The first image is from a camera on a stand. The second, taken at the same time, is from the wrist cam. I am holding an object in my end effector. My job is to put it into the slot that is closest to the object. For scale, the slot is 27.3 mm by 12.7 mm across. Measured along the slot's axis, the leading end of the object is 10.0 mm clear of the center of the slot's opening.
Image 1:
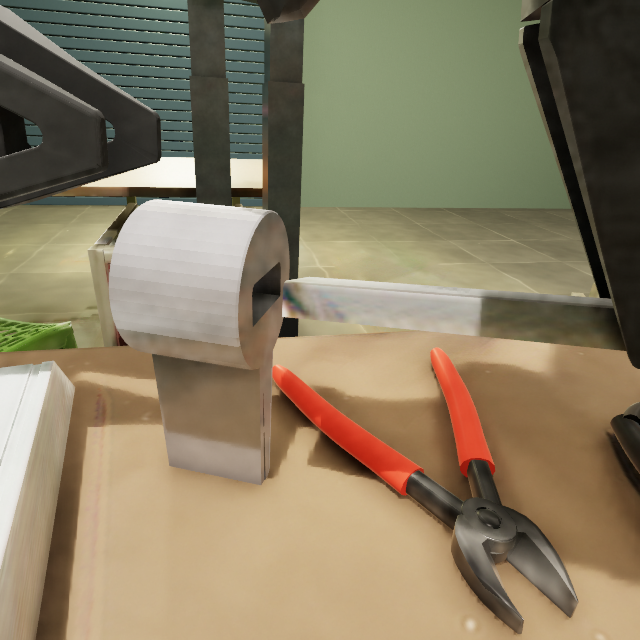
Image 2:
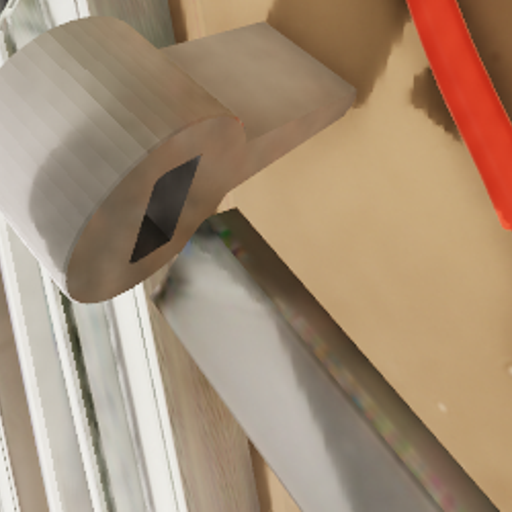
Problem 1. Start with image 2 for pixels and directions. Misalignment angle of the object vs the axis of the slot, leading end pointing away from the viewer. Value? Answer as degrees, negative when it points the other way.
0
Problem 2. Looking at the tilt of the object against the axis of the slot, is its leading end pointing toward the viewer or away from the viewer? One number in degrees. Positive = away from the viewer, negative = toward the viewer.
0
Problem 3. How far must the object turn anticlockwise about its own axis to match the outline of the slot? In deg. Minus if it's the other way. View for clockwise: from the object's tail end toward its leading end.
+14
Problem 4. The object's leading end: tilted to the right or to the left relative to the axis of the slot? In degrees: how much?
5° right
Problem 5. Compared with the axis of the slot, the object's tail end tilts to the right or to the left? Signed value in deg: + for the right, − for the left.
-5
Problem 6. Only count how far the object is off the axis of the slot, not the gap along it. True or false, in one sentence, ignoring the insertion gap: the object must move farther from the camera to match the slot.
False, it must not move farther from the camera.
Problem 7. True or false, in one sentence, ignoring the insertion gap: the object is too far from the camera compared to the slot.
True, it is too far from the camera.
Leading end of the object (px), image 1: (297, 295)
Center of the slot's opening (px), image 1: (267, 291)
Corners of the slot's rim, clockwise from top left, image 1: (251, 286), (280, 260), (280, 295), (252, 327)
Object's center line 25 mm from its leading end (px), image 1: (378, 301)
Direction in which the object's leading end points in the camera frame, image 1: [-0.96, -0.09, 0.27]
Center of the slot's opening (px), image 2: (164, 211)
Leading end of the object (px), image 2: (190, 253)
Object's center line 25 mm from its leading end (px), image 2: (272, 358)
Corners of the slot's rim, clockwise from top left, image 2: (156, 177), (202, 153), (170, 240), (127, 267)
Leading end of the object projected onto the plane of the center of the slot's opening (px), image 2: (158, 219)
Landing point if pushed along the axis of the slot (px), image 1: (265, 290)
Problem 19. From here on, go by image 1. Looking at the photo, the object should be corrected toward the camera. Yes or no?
No
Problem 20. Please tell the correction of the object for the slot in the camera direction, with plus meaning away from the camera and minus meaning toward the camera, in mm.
+2 mm
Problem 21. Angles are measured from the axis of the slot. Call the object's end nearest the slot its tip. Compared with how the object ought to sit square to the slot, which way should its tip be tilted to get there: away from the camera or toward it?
Toward it
